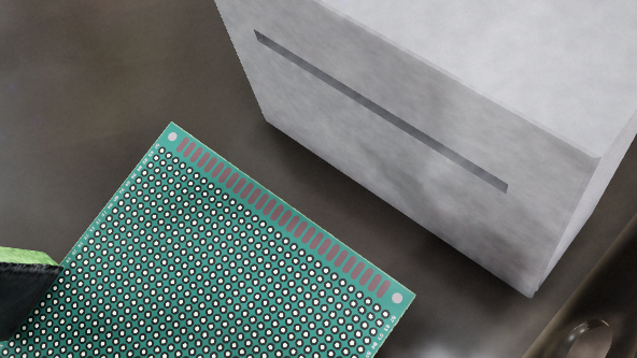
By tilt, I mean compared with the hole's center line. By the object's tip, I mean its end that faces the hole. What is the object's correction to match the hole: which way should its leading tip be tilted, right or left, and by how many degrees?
Right, 3.9 degrees

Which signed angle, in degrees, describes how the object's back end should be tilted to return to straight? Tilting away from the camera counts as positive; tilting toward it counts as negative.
-6.8°

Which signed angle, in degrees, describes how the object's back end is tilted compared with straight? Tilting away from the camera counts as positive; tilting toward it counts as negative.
+6.8°

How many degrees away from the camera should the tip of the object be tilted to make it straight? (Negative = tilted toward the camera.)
6.8°
